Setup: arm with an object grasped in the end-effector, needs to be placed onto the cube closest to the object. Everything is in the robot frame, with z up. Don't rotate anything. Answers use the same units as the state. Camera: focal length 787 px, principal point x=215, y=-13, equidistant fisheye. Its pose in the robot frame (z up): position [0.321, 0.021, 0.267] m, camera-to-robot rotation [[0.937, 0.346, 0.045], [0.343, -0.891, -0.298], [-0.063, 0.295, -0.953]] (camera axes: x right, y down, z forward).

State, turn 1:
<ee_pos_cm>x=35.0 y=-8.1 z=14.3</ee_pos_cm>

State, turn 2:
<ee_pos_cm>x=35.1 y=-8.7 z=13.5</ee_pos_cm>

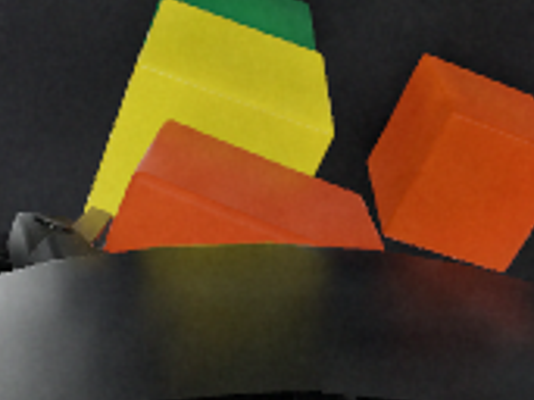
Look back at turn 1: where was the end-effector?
x=35.0 y=-8.1 z=14.3
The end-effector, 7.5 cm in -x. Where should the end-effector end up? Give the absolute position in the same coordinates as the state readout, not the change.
x=27.6 y=-8.7 z=13.5
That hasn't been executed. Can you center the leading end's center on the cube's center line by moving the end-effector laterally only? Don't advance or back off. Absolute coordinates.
x=34.1 y=-7.9 z=13.5
